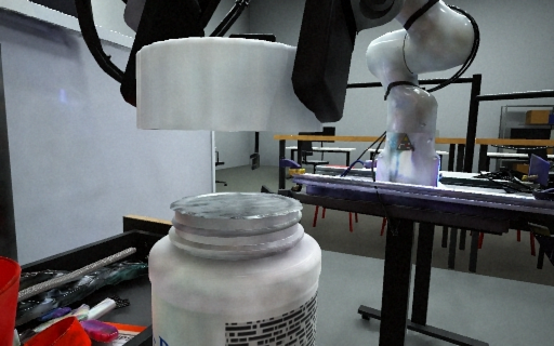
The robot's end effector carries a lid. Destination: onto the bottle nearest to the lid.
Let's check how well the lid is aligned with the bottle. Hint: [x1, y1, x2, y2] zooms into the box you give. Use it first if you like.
[100, 0, 420, 320]
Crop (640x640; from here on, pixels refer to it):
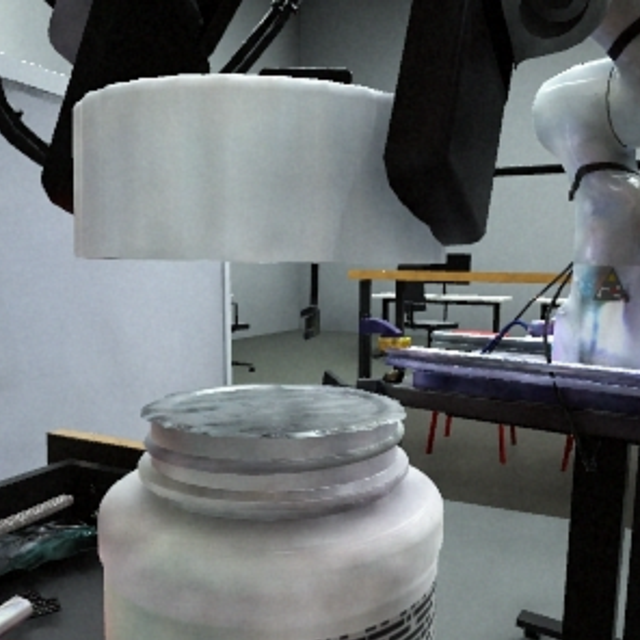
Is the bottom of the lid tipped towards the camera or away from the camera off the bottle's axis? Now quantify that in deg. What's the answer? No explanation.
Away, 1.5 degrees
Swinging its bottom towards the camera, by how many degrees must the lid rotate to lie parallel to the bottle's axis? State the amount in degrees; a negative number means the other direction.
1.5
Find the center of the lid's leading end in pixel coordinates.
[267, 260]
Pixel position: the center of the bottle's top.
[277, 402]
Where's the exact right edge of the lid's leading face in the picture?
[439, 263]
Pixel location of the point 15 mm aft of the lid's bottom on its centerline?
[267, 153]
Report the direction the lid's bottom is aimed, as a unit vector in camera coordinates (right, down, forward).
[-0.02, 0.99, 0.14]
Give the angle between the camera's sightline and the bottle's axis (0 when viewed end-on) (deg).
78.1 degrees
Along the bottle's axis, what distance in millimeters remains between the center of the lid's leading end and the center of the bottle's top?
22.0 mm
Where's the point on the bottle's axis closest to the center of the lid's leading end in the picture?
[278, 260]
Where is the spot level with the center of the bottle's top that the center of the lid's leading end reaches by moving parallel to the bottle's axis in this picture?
[267, 408]
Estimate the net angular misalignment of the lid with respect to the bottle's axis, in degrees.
1.5 degrees
